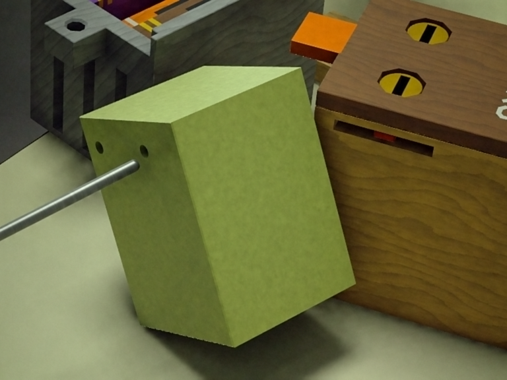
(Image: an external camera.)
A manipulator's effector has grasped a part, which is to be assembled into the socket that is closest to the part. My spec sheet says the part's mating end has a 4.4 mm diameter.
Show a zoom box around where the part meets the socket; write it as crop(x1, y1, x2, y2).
crop(70, 120, 170, 220)
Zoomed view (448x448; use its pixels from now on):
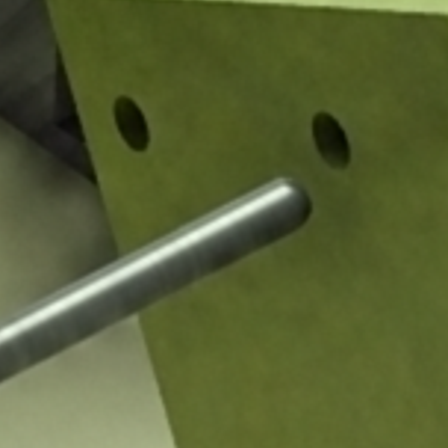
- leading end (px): [307, 194]
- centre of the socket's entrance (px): [331, 141]
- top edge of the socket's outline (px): [318, 111]
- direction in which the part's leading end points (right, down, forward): [0.81, -0.43, 0.40]
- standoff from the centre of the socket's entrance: 2.7 mm
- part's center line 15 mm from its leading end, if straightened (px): [154, 261]
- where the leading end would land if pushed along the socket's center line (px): [334, 182]

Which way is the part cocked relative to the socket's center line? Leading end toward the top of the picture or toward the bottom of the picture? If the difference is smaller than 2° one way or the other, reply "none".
up

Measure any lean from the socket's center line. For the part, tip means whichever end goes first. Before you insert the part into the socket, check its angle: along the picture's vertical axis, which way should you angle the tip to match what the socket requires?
Down

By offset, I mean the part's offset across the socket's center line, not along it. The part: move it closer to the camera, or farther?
Closer

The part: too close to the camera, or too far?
Too far

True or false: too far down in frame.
True

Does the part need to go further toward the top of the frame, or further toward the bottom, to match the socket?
Further toward the top

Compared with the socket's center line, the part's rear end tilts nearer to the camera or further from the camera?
further

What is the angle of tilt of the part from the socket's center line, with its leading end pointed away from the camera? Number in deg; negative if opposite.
-9
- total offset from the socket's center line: 3.8 mm
